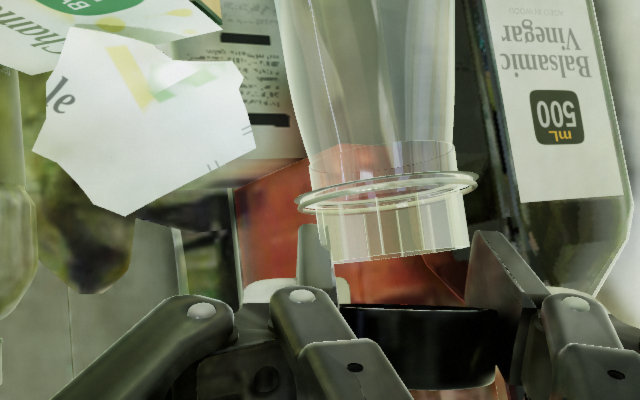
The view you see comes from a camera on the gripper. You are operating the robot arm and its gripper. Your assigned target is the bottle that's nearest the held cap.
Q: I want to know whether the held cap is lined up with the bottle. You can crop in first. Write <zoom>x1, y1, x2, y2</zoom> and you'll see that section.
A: <zoom>270, 120, 550, 400</zoom>
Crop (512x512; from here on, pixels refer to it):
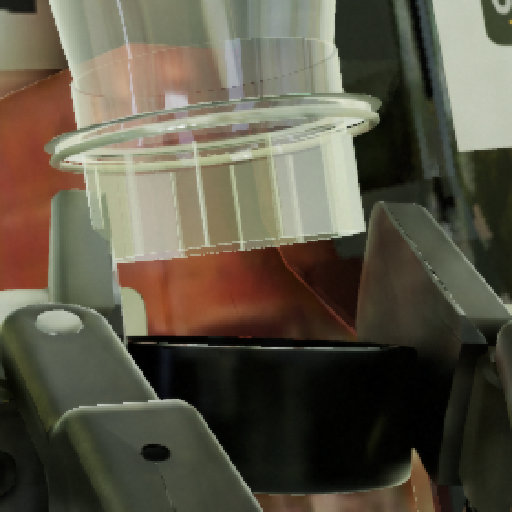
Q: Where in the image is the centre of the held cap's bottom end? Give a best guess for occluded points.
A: (250, 340)
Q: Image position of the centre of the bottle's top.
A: (226, 248)
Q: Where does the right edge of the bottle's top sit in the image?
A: (362, 232)
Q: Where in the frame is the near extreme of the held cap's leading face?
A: (252, 347)
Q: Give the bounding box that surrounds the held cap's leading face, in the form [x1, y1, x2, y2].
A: [91, 333, 415, 349]
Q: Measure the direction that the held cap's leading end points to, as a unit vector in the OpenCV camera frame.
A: [0.03, -0.99, 0.12]
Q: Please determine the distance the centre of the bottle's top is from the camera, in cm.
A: 15.6 cm
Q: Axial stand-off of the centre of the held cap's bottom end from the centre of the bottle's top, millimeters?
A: 12.0 mm
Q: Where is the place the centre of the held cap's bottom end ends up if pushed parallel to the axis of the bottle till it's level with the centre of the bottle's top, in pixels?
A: (238, 246)
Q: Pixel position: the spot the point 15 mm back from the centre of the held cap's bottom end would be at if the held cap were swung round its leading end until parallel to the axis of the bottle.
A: (266, 461)
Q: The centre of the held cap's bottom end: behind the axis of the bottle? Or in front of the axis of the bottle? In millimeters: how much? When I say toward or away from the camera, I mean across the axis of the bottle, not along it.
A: Hard to tell from this view: somewhere between 13.0 mm in front and 18.0 mm behind. A closer look or another angle would help.
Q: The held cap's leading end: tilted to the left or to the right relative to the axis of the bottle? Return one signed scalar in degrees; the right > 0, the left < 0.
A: 8.3
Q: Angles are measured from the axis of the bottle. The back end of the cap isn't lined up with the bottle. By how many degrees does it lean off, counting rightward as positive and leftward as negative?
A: -8.3°
